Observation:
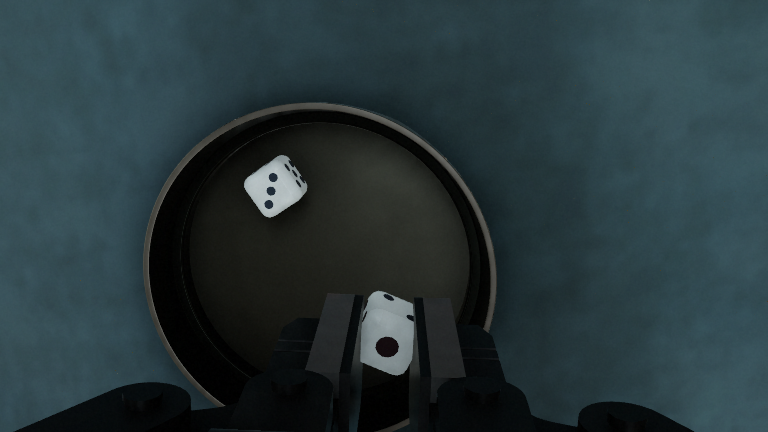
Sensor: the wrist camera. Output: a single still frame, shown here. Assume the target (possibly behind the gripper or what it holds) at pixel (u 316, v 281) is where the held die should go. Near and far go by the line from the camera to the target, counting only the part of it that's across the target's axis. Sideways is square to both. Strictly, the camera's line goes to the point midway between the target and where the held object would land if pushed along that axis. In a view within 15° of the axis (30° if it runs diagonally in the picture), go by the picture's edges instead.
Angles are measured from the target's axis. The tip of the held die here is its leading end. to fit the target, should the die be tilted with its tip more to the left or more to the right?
right
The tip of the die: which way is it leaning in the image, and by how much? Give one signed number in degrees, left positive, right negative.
6°
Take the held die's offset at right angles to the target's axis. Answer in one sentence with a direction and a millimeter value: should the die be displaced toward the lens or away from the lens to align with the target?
It should be displaced 11.5 mm away from the lens.
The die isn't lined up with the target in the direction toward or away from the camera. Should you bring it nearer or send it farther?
Farther
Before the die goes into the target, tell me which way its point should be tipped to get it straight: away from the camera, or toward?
Away
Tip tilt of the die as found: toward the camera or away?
As found, the tip is tilted 4° toward the camera.
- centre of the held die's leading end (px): [388, 318]
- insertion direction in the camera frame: [0.09, -0.25, 0.96]
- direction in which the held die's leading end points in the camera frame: [0.02, -0.34, 0.94]
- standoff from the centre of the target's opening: 34.3 mm
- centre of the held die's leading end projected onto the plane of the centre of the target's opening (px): [401, 264]
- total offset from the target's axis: 20.3 mm
